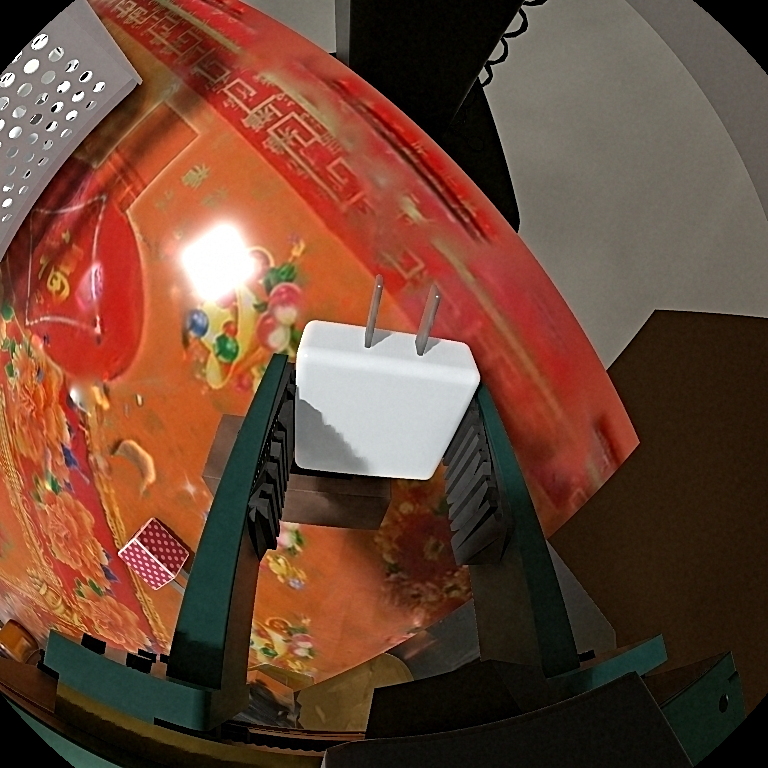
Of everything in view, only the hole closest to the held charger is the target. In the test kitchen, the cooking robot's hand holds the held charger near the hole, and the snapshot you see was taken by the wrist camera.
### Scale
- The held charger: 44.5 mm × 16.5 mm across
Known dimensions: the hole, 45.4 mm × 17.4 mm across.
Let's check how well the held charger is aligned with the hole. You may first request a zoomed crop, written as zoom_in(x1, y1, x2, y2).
zoom_in(120, 200, 500, 580)
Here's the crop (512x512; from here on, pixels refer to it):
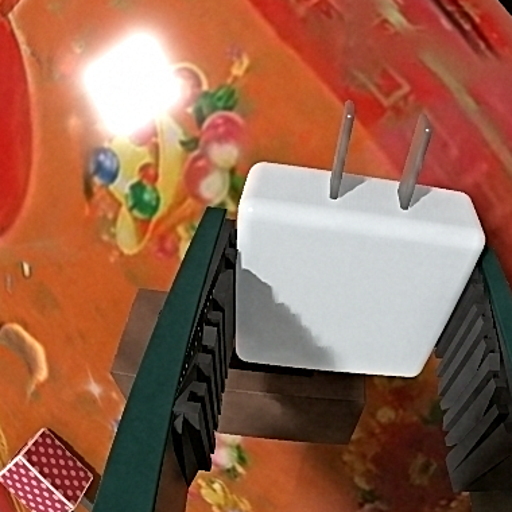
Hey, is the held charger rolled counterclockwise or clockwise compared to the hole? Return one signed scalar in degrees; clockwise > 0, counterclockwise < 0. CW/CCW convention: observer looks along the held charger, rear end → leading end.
-0.6
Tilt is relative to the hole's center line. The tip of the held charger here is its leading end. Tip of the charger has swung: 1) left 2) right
1
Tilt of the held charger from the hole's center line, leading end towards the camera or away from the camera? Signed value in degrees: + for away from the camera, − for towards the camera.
-4.7
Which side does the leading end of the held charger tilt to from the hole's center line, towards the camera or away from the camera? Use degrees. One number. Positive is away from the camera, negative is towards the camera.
-4.7
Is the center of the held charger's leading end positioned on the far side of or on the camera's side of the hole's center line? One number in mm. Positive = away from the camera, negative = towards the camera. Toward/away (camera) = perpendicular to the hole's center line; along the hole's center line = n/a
-5.9
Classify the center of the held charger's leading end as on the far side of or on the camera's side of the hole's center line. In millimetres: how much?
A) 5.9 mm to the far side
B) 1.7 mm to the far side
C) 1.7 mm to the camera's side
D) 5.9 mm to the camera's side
D
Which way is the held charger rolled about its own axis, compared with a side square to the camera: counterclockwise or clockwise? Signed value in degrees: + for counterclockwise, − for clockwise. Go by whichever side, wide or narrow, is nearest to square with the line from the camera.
+10.8
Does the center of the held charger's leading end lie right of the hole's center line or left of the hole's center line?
right
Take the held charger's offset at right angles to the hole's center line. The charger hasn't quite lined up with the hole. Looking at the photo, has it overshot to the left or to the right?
It has overshot to the right.
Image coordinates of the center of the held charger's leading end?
(329, 348)
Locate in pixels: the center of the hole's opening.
(235, 340)
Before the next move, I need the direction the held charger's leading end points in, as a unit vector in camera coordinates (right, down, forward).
[-0.19, 0.75, 0.64]
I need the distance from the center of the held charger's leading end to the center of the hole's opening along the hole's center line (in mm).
8.2
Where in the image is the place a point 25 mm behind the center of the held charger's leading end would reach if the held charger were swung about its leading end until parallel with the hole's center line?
(343, 283)
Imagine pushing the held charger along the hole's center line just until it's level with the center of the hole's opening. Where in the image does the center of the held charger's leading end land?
(325, 364)
